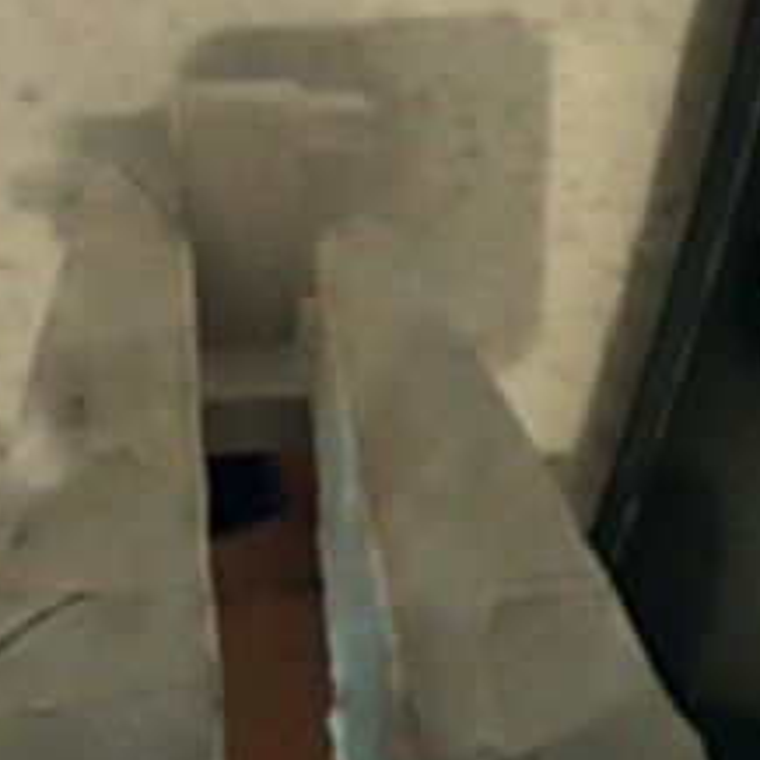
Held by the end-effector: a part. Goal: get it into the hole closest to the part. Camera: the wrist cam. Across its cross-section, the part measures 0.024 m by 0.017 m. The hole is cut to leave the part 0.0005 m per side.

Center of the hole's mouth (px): (179, 479)
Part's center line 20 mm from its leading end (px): (270, 194)
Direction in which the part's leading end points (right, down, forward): [0.05, 0.80, 0.60]
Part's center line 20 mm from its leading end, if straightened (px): (229, 190)
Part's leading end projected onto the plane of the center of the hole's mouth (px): (281, 449)
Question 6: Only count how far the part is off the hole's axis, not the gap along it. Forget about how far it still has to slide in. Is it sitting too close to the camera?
No
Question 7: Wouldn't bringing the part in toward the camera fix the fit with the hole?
Yes
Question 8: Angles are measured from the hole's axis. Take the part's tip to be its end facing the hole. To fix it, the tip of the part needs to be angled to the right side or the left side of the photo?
It needs to be angled to the right side.
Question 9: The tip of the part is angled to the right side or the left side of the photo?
It is angled to the left side.
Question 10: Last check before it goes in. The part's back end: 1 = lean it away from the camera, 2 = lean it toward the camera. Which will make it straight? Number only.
1
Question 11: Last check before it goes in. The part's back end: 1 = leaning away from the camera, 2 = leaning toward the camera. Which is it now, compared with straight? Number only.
2
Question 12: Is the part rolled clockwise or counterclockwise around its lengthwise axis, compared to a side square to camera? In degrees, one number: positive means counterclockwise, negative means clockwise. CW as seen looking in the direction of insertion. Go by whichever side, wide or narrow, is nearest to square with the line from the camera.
+7
